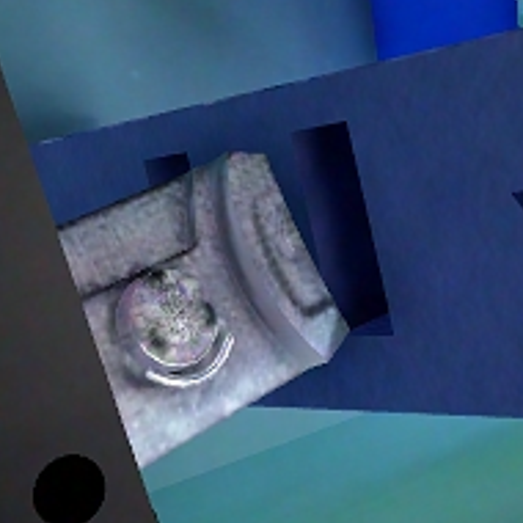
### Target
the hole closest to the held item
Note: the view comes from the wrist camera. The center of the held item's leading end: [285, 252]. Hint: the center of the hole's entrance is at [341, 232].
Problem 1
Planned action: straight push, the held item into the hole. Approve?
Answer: No. Tilt the held item's tail end 5° toward the top of the picture and 5° to the near side, pivoting on its leading end. Turn it 13° clockwise, as seen from its tail end. Then slide it straight in.

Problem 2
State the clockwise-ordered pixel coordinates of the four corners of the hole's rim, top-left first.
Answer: [289, 132], [346, 120], [394, 335], [336, 336]

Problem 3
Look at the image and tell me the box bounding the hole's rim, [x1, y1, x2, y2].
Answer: [289, 120, 394, 336]

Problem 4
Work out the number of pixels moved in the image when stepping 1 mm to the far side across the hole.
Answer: 3.9

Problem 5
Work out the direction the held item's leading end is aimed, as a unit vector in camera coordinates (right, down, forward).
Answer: [0.70, -0.34, 0.63]

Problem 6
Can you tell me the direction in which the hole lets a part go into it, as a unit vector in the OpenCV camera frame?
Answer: [0.68, -0.24, 0.70]

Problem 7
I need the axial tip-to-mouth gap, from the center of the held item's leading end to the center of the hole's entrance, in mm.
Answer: 15 mm

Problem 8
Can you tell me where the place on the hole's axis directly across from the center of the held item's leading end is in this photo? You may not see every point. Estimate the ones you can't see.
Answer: [286, 252]

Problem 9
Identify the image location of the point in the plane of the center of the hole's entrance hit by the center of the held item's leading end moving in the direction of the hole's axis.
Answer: [340, 232]

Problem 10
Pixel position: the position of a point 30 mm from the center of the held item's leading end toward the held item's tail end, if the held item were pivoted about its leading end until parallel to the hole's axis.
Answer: [154, 300]
